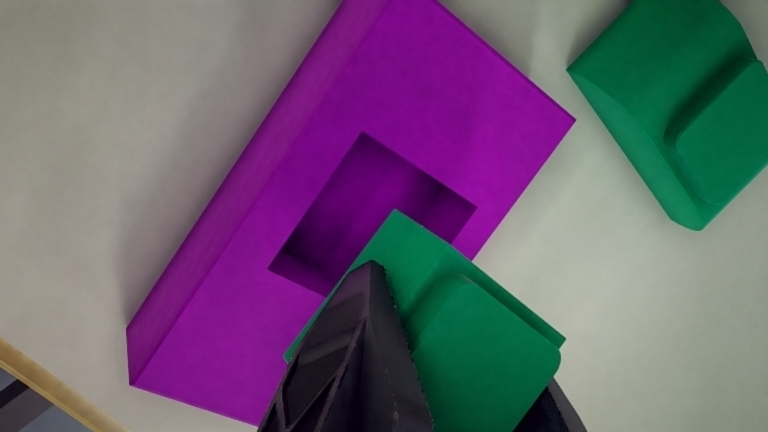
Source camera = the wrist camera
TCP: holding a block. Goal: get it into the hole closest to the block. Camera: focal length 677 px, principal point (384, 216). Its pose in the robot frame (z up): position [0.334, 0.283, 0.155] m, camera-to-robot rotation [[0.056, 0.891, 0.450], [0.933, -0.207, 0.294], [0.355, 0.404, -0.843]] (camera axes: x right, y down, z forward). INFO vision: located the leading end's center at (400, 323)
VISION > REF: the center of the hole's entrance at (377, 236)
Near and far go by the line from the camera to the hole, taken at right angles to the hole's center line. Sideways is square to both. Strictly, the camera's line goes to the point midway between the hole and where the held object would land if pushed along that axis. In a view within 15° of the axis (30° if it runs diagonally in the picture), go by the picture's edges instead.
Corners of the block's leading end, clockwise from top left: (394, 207), (503, 295), (405, 425), (282, 355)
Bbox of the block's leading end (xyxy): [282, 207, 503, 425]
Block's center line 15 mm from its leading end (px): (441, 363)
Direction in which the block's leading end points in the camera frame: [-0.41, -0.29, 0.86]
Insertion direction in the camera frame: [-0.36, -0.40, 0.84]
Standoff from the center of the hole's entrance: 19.2 mm
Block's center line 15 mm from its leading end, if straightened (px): (435, 374)
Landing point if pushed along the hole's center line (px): (364, 272)
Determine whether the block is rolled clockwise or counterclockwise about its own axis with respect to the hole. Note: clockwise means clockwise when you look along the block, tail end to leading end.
Clockwise
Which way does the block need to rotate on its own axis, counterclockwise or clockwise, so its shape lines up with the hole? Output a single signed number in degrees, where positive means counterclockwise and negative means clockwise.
6
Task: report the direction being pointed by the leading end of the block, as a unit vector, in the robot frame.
[0.11, -0.07, -0.99]
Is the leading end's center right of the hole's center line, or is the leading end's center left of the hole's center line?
Left
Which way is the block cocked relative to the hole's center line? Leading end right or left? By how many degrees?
6° left
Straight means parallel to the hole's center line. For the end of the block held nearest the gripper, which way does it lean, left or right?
right
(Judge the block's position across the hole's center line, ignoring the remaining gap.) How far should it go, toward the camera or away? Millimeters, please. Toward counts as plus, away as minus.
+5.1 mm
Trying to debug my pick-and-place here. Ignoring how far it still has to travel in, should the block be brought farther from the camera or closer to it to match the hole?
Closer
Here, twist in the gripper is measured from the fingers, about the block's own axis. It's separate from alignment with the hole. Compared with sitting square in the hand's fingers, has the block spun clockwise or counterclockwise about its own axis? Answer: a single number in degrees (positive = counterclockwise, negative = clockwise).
-6
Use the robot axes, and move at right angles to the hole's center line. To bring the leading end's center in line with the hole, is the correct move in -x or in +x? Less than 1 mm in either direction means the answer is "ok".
-x
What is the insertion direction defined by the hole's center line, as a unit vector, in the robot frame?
[0.00, 0.00, -1.00]
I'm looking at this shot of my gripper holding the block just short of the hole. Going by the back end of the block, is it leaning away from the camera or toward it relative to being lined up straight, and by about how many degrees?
Toward the camera, 4°
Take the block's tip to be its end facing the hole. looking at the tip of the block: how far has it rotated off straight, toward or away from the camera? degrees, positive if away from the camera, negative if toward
+4°
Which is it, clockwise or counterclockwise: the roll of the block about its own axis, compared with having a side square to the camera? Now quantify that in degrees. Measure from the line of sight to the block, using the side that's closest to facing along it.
8° counterclockwise
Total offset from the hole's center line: 8.0 mm
